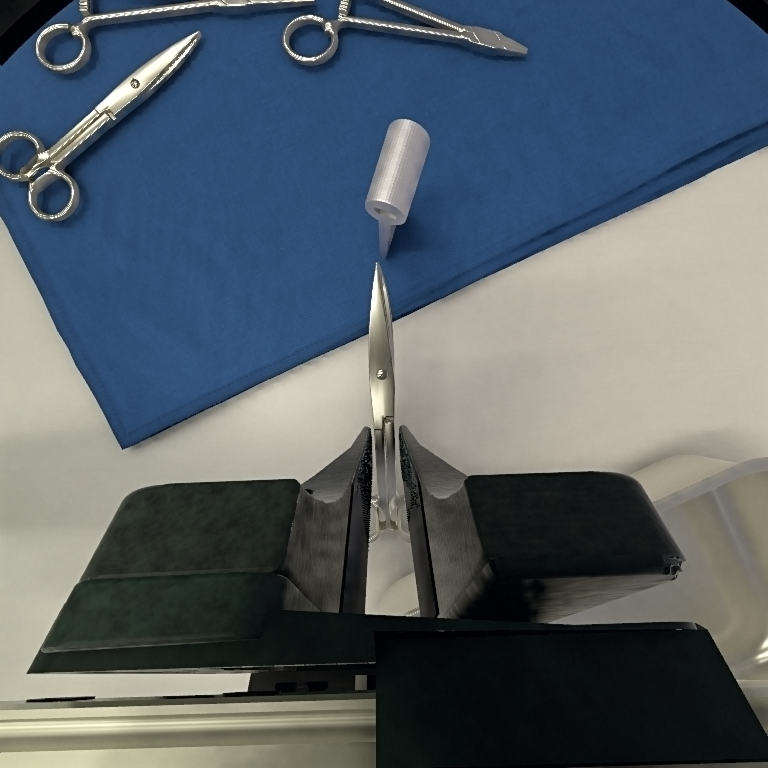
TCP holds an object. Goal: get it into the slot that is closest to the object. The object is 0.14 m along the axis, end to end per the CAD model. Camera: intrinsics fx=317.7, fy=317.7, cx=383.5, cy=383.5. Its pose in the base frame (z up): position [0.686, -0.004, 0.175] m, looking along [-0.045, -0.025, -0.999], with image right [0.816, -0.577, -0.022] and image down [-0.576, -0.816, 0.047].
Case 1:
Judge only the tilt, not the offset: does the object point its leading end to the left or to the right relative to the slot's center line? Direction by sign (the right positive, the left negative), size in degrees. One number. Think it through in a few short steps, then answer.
Leading end at (377, 262)
50 mm back along its center line: (382, 379)
If it were straight, that would be at (340, 377)
The difference has a component of 41.8 px to the right
At about 2.29 px/mm, that's 41.8 / 2.29 = 18.3 mm
Its tail end leans asin(18.3 / 50) = 21° that way, so its leading end points to the left
Final answer: -21

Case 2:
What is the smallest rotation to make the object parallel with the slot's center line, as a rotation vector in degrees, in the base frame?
[-8, 11, -20]

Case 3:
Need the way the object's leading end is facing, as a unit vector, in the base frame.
[0.53, 0.82, 0.22]

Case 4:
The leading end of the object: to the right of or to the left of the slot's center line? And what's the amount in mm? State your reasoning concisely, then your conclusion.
Leading end at (377, 262), slot at (385, 213)
Gap along the axis ≈ 19.4 mm
Pushed straight in, it lands at (392, 215)
Its miss has a component of 7.4 px to the right
Scale that way ≈ 2.49 px/mm
Offset = 7.4 / 2.49 = 3.0 mm
Final answer: right, 3.0 mm

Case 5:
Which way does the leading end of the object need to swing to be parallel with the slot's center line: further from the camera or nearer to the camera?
further

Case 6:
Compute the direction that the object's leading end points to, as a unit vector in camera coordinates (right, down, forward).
[-0.04, -0.96, -0.27]
